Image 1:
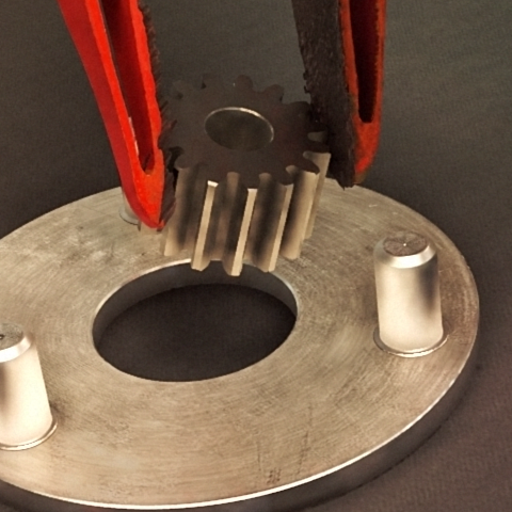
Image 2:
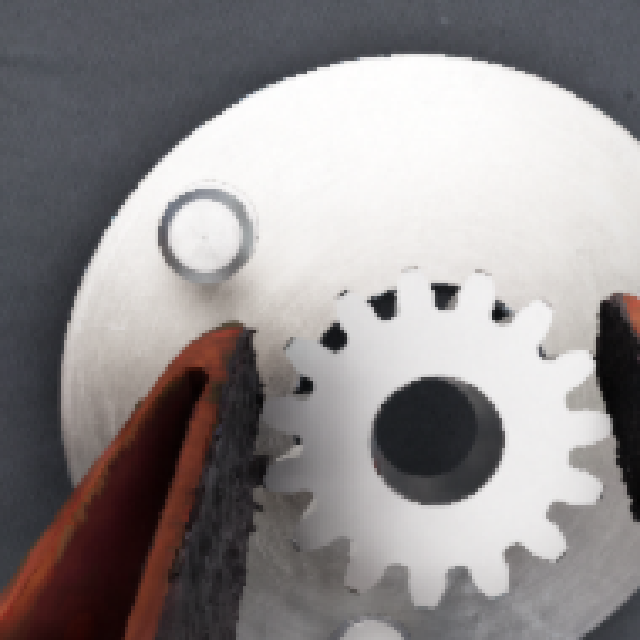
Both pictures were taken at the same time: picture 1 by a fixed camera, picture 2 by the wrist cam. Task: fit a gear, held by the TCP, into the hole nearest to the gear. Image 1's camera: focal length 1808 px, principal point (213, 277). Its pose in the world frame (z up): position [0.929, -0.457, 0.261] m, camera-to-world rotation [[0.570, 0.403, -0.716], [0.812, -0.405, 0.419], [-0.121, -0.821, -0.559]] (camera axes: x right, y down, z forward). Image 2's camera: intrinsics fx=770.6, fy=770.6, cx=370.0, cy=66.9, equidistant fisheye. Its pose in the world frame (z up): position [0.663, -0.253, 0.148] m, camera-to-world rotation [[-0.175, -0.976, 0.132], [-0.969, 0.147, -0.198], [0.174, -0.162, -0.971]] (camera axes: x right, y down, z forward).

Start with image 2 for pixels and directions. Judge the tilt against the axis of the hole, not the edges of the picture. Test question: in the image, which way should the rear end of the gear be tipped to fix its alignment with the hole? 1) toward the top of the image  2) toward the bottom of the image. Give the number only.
2

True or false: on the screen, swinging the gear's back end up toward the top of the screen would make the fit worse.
True

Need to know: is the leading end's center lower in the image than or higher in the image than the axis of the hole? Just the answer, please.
Higher

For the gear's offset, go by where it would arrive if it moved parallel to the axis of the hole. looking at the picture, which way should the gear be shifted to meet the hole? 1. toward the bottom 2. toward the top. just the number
1

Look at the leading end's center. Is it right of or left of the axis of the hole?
Left

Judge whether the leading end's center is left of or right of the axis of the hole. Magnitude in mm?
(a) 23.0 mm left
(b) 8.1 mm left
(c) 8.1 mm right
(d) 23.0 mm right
b

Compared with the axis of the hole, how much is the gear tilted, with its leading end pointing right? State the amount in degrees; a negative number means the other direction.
11
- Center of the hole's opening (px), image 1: (194, 317)
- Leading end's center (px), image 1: (221, 215)
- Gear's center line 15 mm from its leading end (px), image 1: (231, 165)
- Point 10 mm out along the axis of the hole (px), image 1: (188, 283)
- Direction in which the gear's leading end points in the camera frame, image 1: [-0.15, 0.73, 0.66]
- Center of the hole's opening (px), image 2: (428, 414)
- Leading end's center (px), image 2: (425, 427)
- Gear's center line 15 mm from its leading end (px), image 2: (432, 434)
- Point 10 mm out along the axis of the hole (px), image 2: (442, 429)
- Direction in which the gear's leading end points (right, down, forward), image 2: [0.02, 0.39, 0.92]
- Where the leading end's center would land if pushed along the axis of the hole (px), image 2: (386, 381)
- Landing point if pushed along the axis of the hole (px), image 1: (236, 320)

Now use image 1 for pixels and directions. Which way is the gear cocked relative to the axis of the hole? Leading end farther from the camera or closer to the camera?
Farther

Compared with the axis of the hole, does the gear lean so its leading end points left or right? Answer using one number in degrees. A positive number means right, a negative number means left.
-15
